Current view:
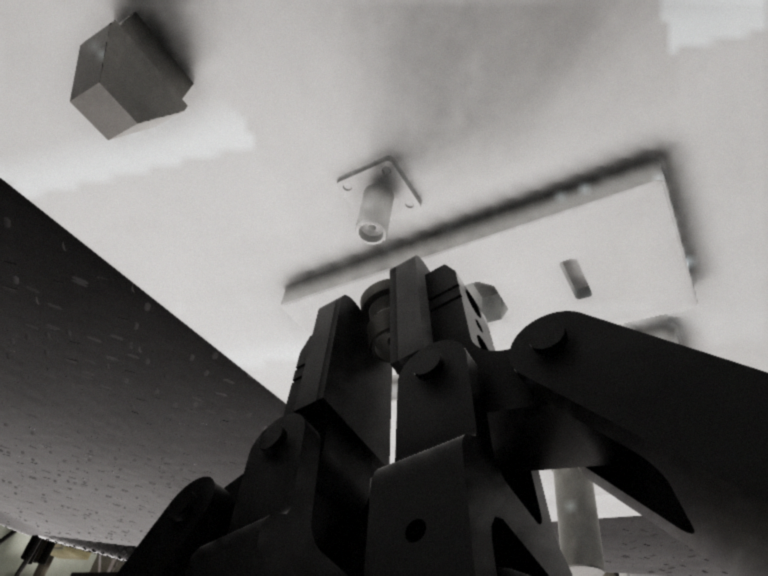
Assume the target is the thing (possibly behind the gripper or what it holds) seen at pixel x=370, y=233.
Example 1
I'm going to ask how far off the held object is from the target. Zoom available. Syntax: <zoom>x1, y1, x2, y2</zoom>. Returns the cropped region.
<zoom>330, 200, 470, 340</zoom>
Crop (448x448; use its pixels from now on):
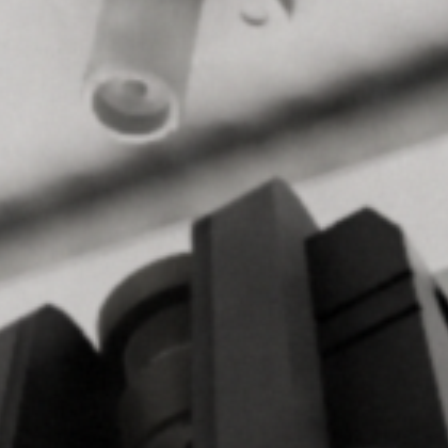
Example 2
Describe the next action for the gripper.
Tilt the held object's back end 15° left and 5° to the far side, pivoting on its leading end. Shift the held object 0.0075 m left and 0.0082 m to the near side. Then push it straight on.
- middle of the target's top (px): (130, 106)
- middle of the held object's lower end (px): (191, 315)
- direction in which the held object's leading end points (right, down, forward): [-0.14, -0.71, 0.69]
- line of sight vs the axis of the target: 43°
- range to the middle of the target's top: 13.5 cm
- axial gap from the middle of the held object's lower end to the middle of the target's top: 0.0132 m
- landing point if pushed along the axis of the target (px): (209, 195)
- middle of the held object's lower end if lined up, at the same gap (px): (105, 226)
